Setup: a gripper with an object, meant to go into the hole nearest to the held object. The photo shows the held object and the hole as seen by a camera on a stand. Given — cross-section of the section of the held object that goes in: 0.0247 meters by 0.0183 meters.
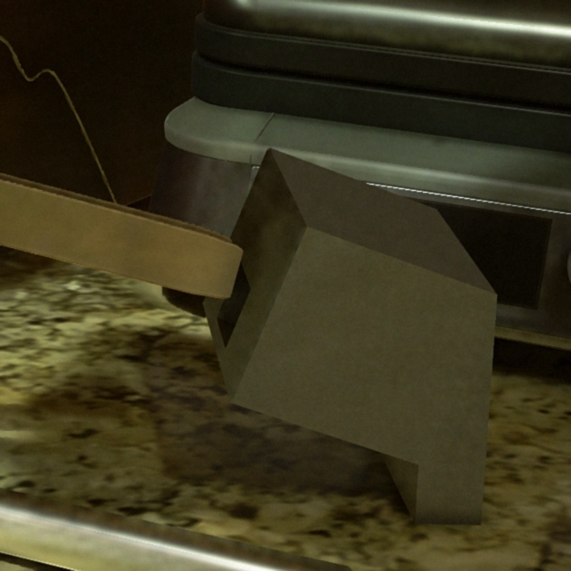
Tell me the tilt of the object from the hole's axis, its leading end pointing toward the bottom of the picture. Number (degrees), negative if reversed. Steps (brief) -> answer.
Leading end at (230, 268)
50 mm back along its center line: (70, 226)
If it were straight, that would be at (75, 214)
The difference has a component of 13.2 px toward the bottom of the picture
At about 3.36 px/mm, that's 13.2 / 3.36 = 3.9 mm
Its back end leans asin(3.9 / 50) = 4° that way, so its leading end points toward the top of the picture
So: -4
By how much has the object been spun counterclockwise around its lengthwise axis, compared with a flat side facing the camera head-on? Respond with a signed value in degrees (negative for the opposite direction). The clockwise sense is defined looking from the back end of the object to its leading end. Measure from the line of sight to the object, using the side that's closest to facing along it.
-6
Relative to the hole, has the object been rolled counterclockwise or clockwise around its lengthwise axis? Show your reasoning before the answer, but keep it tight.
Across its leading end, its midline runs from (223, 293) to (237, 242)
Matched to the hole, that would run from (223, 292) to (238, 244)
So it's rolled about 11° counterclockwise
So: Counterclockwise
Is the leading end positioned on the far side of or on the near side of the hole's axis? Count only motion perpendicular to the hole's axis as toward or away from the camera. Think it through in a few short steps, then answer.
Leading end at (230, 268), hole at (233, 304)
Gap along the axis ≈ 5.4 mm
Pushed straight in, it lands at (247, 274)
Its miss has a component of 3.5 px to the near side
Scale that way ≈ 0.74 px/mm
Offset = 3.5 / 0.74 = 4.7 mm
So: Near side
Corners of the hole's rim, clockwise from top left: (240, 260), (250, 289), (225, 348), (216, 317)
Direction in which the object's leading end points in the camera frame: [0.95, 0.25, 0.21]
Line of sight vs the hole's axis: 77 degrees
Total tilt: 5 degrees
